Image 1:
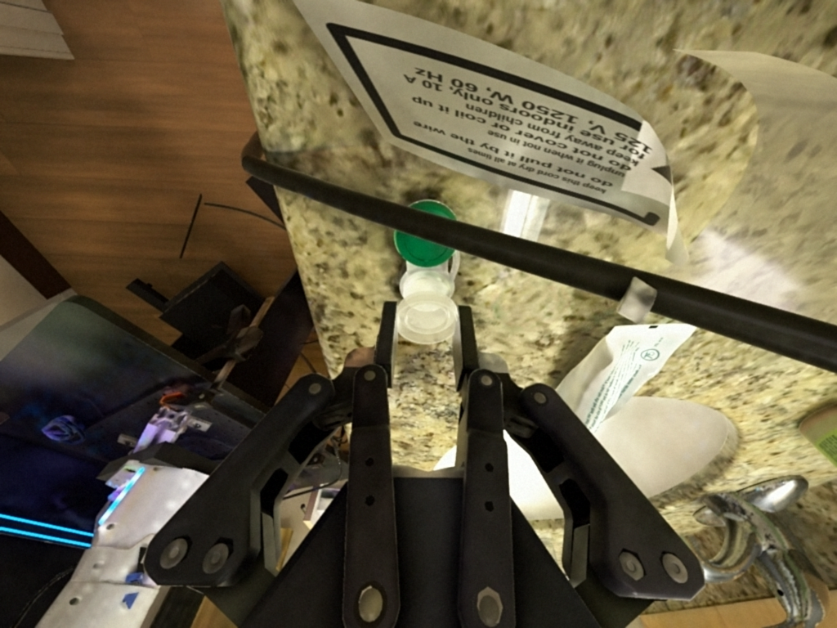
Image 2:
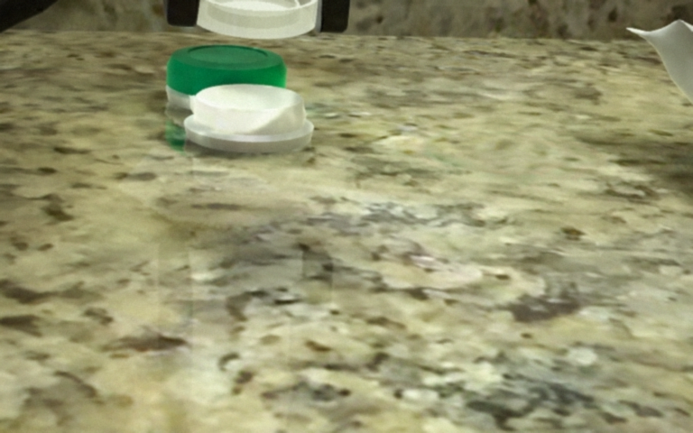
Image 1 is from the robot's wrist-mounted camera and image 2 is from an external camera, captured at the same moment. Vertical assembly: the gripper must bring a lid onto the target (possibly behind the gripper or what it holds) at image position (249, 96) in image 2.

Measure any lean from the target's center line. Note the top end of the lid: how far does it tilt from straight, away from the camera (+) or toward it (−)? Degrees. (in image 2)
-6°

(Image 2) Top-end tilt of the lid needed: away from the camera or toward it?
The top end needs tilting 6° away from the camera.

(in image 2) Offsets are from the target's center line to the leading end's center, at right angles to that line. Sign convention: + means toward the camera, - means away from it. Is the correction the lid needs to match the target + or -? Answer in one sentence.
The correction is +.

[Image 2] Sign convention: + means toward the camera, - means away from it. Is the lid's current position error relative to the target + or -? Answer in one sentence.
The error is -.
